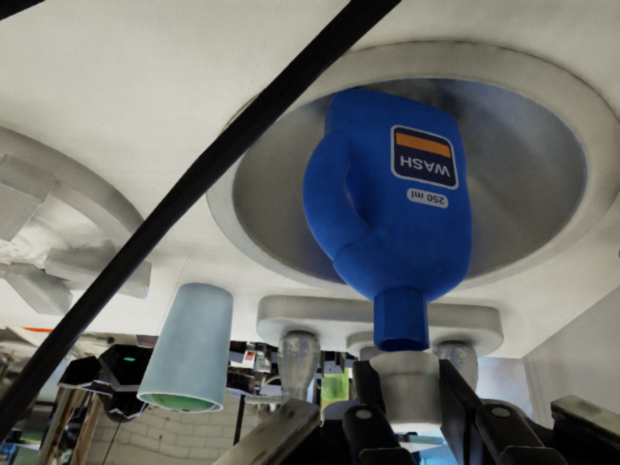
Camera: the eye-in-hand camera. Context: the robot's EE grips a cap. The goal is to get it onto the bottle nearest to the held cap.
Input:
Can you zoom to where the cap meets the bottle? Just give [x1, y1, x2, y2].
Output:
[340, 300, 490, 450]
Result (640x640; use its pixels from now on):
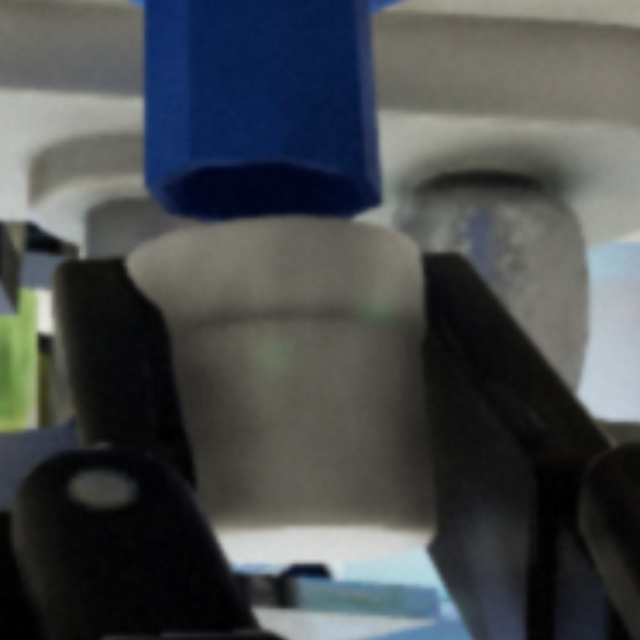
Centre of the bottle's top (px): [263, 196]
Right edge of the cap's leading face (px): [419, 251]
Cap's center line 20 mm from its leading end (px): [298, 506]
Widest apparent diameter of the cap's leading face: 295 px
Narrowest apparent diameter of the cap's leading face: 82 px
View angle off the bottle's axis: 71.6 deg
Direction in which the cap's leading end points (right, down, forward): [0.00, -0.84, 0.54]
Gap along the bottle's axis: 3.6 mm
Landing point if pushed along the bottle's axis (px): [268, 218]
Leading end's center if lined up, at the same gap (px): [264, 238]
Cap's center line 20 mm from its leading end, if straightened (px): [280, 505]
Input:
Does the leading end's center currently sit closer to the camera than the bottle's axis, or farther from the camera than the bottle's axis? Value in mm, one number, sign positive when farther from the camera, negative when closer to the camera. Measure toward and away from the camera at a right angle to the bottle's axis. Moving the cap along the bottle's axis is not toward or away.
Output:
5.9
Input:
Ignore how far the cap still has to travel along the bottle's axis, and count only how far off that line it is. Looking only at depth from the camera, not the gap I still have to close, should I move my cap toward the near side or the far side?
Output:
Toward the near side.
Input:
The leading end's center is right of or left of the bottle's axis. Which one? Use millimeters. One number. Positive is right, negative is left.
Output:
0.3
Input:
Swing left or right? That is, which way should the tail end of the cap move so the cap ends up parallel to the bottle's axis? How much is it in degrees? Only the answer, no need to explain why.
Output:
Left, 4.1 deg
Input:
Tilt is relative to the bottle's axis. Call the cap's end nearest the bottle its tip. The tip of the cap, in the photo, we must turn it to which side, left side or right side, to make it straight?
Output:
right
